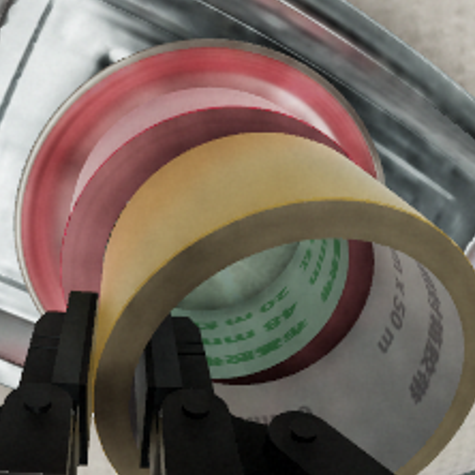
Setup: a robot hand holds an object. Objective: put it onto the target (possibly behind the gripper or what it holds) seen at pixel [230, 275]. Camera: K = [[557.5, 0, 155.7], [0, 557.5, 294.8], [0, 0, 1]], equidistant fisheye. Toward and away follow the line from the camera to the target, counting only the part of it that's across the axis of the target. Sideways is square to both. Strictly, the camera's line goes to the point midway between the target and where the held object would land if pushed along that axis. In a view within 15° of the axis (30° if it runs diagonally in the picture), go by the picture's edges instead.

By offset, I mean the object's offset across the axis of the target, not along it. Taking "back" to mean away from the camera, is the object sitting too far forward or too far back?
too far back

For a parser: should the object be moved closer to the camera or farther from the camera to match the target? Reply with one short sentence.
It should be moved closer to the camera.

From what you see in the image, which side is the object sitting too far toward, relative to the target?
The right
